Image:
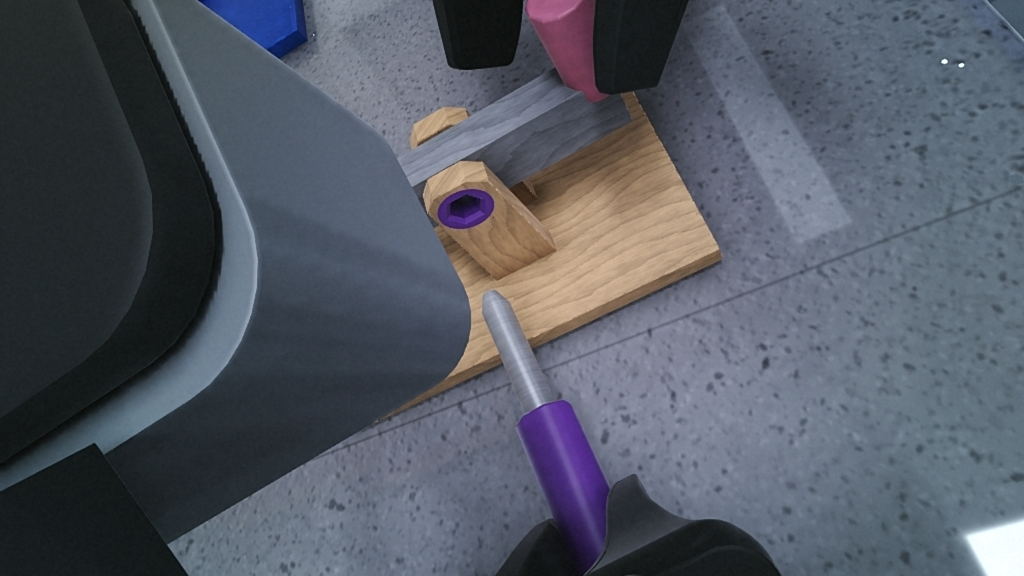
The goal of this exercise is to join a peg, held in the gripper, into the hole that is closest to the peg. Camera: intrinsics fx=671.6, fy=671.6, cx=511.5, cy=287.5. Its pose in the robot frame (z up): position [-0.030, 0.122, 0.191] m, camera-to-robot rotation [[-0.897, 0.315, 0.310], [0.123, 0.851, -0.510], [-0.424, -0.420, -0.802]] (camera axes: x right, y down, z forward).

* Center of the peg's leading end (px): (489, 293)
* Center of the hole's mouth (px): (466, 209)
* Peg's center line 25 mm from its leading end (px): (525, 374)
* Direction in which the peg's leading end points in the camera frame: [-0.38, -0.81, 0.46]
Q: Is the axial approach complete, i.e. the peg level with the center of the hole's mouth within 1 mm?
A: No
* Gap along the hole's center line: 0.0306 m
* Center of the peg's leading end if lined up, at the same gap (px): (490, 292)
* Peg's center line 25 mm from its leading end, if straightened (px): (512, 374)
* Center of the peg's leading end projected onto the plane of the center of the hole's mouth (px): (465, 209)
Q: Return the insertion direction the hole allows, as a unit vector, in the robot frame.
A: [0.14, -0.99, 0.00]
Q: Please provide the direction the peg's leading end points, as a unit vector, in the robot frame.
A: [0.22, -0.97, 0.13]
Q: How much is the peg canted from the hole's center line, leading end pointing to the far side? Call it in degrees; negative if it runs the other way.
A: -5
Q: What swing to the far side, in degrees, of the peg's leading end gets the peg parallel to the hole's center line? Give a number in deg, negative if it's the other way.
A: 5
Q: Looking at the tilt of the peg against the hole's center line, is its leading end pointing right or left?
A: Left
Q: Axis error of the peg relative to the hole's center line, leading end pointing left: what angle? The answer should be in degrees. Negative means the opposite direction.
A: 7
